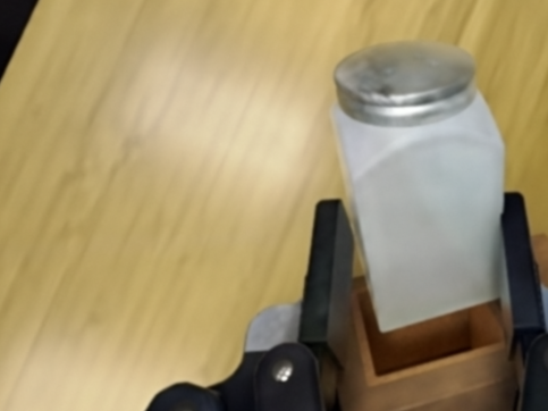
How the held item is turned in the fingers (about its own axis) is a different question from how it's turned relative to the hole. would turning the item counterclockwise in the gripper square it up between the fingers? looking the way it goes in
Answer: no
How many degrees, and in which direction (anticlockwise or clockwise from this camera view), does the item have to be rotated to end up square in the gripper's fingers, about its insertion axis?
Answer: 17°, clockwise
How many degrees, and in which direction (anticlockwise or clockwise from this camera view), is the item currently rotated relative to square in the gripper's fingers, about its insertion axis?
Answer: 17°, anticlockwise
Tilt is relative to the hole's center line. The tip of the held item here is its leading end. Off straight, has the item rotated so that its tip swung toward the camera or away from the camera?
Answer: Away from the camera
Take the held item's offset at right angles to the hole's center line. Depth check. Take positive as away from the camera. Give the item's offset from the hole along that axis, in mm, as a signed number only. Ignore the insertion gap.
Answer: +7.4
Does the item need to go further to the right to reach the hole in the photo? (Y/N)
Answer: N
